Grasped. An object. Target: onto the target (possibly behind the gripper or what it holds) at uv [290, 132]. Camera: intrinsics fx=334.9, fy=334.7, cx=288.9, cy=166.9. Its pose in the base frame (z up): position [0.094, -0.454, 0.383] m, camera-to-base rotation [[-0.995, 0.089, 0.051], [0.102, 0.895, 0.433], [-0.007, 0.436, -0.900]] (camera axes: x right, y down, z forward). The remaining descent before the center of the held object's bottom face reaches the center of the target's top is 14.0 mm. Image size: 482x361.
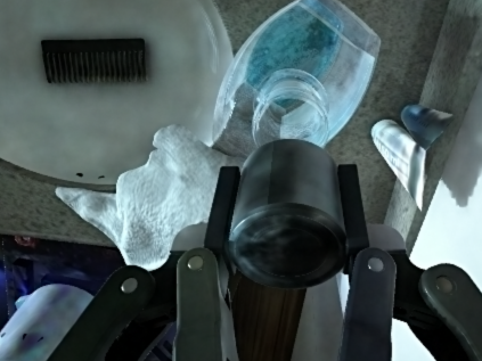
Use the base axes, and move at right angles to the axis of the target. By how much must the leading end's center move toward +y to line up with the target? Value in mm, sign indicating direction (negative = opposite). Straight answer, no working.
-17
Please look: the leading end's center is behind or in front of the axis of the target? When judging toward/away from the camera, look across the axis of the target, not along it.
Behind
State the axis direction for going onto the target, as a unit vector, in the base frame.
[0.00, 0.00, -1.00]
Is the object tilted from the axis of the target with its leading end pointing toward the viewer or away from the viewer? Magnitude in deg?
Toward, 8 degrees
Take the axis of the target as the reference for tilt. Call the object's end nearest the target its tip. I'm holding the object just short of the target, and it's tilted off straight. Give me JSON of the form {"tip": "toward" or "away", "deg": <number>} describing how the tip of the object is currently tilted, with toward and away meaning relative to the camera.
{"tip": "toward", "deg": 8}
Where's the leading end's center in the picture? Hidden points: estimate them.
(290, 180)
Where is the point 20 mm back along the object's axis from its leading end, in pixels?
(289, 210)
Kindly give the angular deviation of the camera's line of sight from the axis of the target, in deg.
20 degrees
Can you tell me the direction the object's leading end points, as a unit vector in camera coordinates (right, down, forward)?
[0.02, -0.56, 0.83]
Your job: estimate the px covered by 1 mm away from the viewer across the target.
2.1
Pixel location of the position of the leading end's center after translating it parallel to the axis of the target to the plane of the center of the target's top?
(290, 166)
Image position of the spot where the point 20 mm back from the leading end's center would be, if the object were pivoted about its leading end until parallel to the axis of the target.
(290, 204)
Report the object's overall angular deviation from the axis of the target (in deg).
8 degrees
